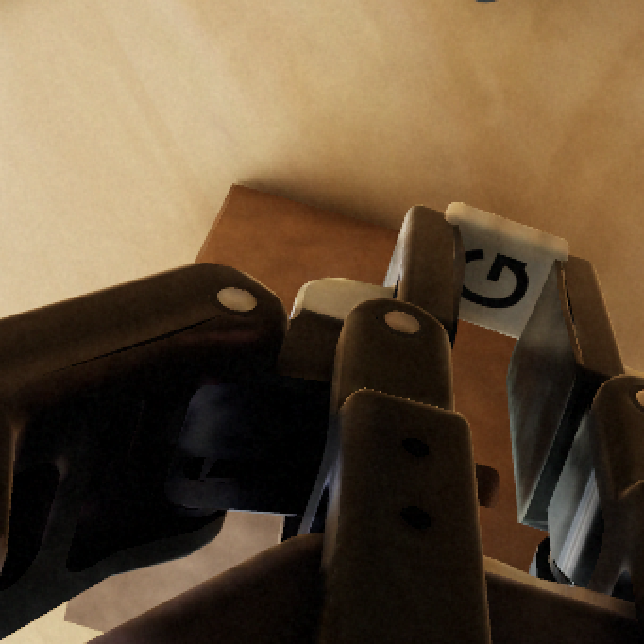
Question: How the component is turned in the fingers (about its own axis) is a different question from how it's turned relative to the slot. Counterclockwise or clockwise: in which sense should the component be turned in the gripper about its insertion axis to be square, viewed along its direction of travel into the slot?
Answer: Counterclockwise
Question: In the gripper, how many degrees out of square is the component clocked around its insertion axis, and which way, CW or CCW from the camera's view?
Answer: 2.1° CW
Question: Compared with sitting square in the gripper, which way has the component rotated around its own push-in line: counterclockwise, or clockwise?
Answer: It has rotated clockwise, by 2.1 degrees.
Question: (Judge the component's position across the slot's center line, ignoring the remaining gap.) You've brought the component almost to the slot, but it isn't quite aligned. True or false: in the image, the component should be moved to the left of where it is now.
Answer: False
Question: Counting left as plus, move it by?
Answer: -1.8 mm
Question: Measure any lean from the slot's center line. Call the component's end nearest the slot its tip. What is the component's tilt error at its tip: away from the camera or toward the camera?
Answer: The tip is off by 6.2° away from the camera.
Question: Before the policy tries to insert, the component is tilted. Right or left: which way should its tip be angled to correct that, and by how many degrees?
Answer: Right, 3.7 degrees
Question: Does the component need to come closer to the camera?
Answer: Yes.
